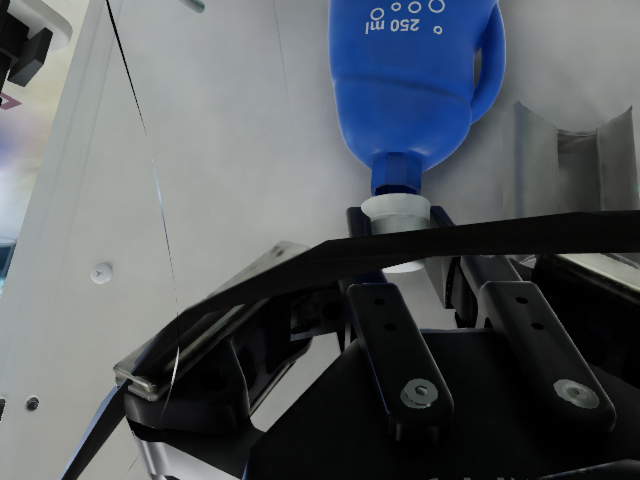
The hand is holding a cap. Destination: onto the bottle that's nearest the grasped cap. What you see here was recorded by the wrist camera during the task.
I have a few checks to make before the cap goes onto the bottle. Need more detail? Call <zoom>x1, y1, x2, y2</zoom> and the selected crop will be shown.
<zoom>310, 140, 450, 280</zoom>
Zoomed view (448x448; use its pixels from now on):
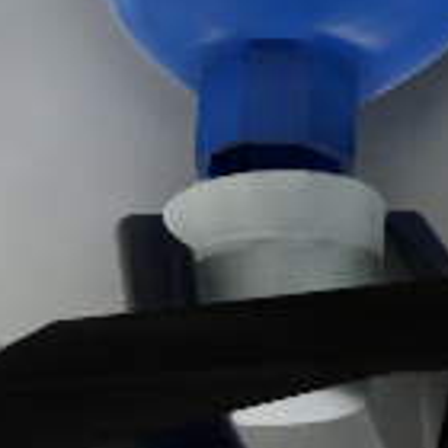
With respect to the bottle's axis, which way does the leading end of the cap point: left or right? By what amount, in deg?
Left, 6.1 deg
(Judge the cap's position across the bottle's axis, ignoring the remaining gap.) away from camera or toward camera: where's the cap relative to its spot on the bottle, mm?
toward camera, 6 mm
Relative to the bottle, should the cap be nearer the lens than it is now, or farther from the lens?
Farther
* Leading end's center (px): (272, 207)
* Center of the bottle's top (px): (273, 168)
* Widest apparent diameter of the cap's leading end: 221 px
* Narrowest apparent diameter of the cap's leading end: 76 px
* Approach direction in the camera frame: [0.10, -0.96, 0.26]
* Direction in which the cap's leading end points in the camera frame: [-0.01, -0.96, 0.27]
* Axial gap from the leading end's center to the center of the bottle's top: 7 mm
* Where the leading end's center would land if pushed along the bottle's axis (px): (275, 148)
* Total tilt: 6.2 deg
